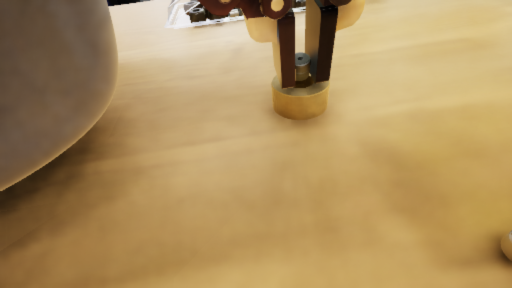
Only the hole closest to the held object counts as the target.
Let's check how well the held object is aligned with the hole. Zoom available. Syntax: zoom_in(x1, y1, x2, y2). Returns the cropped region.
zoom_in(250, 30, 350, 130)
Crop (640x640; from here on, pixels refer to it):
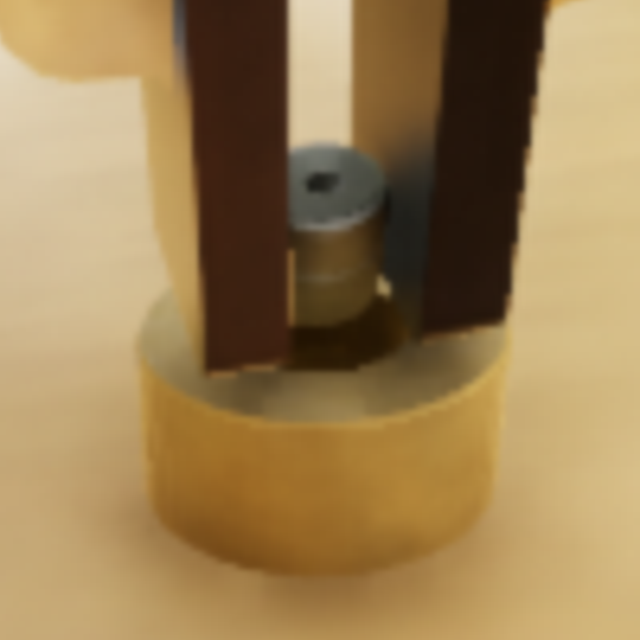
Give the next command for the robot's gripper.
Tilt the held object's back end 17° to the far side, pivoting on its bottom. Then slide it straight in.
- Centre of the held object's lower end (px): (315, 281)
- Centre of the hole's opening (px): (320, 326)
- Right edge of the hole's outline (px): (413, 324)
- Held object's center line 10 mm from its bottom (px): (322, 186)
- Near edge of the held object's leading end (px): (314, 328)
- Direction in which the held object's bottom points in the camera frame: [0.10, 0.50, 0.86]
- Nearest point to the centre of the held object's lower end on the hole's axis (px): (322, 280)
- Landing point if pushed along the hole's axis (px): (314, 327)
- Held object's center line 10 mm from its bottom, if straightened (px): (318, 165)
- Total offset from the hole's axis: 0.5 mm
